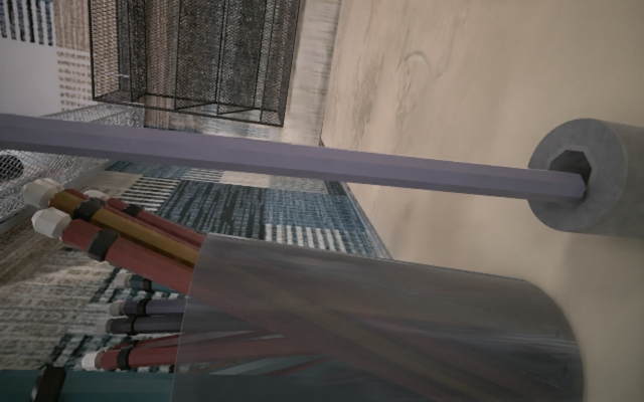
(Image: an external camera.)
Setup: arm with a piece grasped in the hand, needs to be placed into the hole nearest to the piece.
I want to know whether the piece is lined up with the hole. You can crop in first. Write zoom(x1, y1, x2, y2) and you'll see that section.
zoom(434, 90, 644, 300)
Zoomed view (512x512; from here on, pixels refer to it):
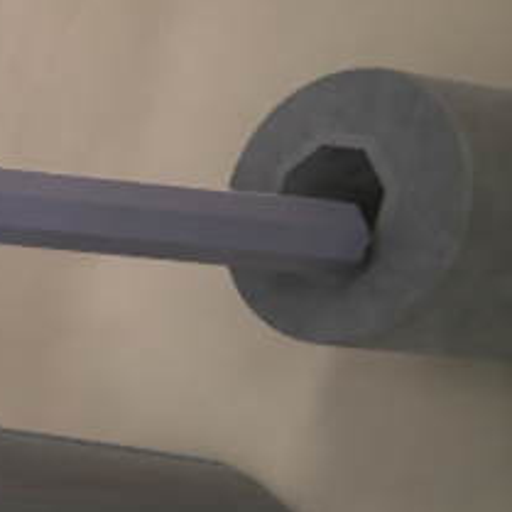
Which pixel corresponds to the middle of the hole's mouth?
x=324, y=206
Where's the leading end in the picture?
x=343, y=239
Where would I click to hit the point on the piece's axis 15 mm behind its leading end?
x=191, y=223
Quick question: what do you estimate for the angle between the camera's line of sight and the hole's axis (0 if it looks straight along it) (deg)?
46
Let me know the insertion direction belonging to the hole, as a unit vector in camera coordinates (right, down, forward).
[0.98, 0.10, 0.18]
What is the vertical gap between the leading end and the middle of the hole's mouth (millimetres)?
1.4
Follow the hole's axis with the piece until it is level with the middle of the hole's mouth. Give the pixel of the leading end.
x=355, y=240
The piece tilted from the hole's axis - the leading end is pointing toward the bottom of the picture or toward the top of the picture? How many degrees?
1 deg up
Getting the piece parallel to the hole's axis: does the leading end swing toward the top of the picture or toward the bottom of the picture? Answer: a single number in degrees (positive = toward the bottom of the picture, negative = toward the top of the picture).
1
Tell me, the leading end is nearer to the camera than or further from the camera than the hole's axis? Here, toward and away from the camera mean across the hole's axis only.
Nearer
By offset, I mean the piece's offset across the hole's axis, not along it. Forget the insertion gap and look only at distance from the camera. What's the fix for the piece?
Move it away from the camera.
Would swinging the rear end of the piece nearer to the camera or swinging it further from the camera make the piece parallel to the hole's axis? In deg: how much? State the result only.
4 deg nearer
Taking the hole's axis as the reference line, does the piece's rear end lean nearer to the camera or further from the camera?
Further
